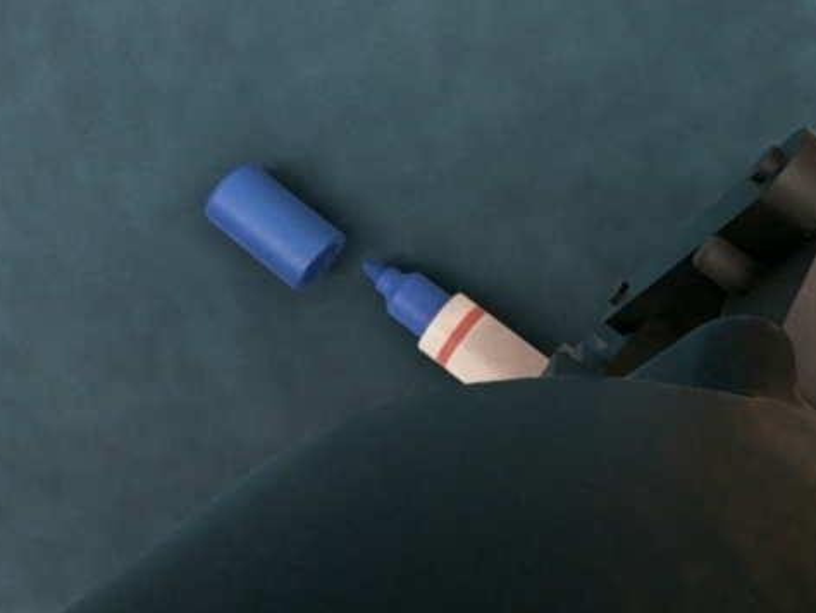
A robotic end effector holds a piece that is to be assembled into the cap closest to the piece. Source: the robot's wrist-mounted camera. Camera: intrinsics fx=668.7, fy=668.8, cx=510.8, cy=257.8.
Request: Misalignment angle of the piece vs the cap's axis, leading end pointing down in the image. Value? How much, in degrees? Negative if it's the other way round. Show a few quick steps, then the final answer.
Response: Leading end at [364, 262]
30 mm back along its center line: [452, 330]
If it were straight, that would be at [451, 333]
The difference has a component of 2.6 px up in the image
At about 3.81 px/mm, that's 2.6 / 3.81 = 0.7 mm
Its back end leans asin(0.7 / 30) = 1° that way, so its leading end points down in the image
So: 1
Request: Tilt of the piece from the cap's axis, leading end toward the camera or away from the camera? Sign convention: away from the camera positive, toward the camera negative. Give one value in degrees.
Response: 7
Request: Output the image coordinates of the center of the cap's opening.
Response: [321, 263]
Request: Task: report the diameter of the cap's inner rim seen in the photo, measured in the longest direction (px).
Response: 54 px
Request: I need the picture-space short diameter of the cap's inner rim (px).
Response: 12 px
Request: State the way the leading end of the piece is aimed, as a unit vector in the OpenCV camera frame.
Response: [-0.80, -0.59, 0.13]
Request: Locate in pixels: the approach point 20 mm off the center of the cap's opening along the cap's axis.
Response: [380, 311]
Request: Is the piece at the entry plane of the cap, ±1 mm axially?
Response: No
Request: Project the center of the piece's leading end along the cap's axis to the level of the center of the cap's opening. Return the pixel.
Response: [340, 243]
